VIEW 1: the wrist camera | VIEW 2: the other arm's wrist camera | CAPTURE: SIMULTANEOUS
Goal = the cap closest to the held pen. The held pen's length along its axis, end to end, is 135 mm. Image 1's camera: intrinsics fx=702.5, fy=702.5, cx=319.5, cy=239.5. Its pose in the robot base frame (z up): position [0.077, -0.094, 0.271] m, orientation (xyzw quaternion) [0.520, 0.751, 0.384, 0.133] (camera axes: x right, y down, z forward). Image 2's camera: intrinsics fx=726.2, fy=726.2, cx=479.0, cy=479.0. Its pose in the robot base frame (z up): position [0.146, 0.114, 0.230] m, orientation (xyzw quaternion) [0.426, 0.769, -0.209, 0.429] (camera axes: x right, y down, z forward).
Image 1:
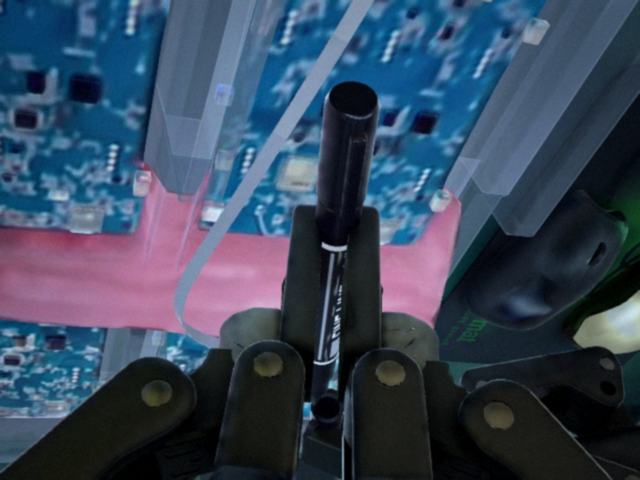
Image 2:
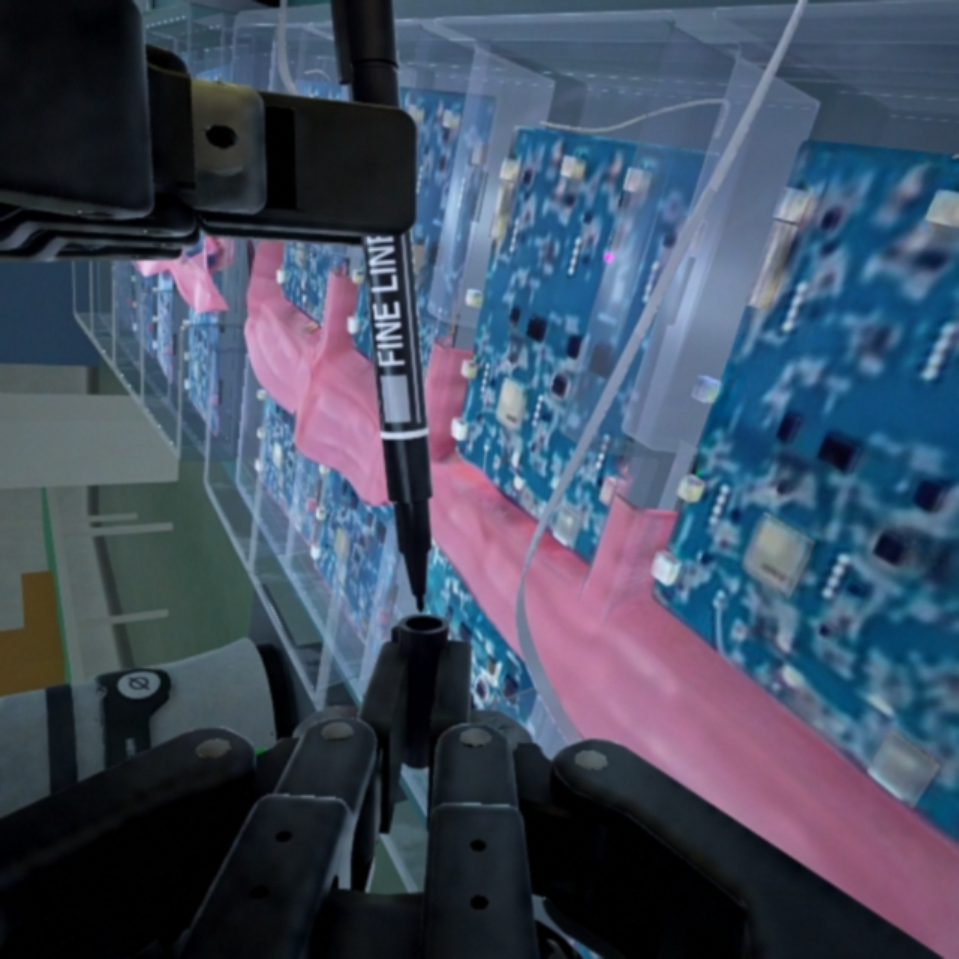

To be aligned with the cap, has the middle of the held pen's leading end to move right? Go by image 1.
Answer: yes
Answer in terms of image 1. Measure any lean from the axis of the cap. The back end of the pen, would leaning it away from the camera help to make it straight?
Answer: Yes
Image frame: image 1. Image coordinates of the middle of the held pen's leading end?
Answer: x=314, y=404
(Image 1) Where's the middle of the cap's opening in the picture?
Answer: x=327, y=407
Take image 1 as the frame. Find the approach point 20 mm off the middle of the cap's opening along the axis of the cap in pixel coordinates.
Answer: x=332, y=375
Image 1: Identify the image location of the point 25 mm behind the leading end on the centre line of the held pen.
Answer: x=318, y=371
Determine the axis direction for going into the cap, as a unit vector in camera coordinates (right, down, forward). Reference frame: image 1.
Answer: [-0.07, 0.67, 0.74]
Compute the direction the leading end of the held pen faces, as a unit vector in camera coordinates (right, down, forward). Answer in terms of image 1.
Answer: [-0.06, 0.58, 0.81]
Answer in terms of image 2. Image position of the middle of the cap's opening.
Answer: x=424, y=623
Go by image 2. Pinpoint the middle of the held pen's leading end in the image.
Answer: x=420, y=612
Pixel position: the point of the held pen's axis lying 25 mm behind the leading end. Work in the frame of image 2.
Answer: x=411, y=503
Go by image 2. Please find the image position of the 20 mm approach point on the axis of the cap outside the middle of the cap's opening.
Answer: x=426, y=534
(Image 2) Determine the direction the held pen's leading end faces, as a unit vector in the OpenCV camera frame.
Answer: [0.06, 0.97, 0.24]
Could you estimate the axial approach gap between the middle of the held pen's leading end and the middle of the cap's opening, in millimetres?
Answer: 1
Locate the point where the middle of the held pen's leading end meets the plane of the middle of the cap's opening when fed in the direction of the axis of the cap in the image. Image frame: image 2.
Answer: x=420, y=615
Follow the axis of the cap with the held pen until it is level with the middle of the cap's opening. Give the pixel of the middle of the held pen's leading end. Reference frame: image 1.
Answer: x=313, y=405
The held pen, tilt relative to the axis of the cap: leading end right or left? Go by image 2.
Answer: right
